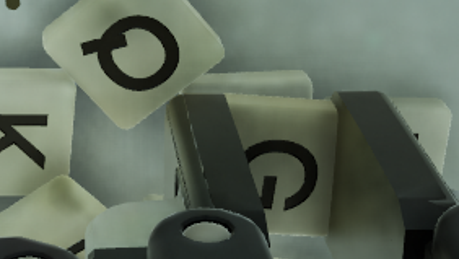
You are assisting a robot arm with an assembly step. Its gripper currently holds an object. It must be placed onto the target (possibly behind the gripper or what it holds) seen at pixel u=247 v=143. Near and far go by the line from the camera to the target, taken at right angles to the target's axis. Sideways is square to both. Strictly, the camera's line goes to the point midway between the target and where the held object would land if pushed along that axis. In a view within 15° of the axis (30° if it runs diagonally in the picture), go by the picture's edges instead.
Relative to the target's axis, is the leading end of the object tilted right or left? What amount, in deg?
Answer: right, 1 degree

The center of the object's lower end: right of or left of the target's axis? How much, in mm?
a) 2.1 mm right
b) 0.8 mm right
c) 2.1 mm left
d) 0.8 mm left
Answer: a

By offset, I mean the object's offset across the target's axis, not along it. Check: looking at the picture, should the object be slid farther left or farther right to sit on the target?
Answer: Farther left

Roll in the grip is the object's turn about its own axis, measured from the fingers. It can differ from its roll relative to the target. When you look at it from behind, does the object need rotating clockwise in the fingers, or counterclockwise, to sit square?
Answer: counterclockwise

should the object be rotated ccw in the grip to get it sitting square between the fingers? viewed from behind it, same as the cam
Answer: yes

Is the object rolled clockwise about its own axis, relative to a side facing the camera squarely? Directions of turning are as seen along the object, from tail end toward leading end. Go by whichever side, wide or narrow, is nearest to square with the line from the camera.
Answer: yes

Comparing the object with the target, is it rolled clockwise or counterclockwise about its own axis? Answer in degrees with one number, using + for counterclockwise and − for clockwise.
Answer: -7

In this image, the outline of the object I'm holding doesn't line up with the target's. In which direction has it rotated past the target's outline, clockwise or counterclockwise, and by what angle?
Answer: Clockwise, 7°.

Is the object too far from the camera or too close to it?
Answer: Too close to the camera, by 1.8 mm.
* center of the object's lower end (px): (269,159)
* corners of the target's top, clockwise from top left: (182,85), (315,79), (309,199), (181,206)
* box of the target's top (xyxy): [181, 79, 315, 206]
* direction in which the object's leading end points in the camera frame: [-0.07, -0.44, 0.90]
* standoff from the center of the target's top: 10.5 mm
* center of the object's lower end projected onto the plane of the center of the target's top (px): (256,127)
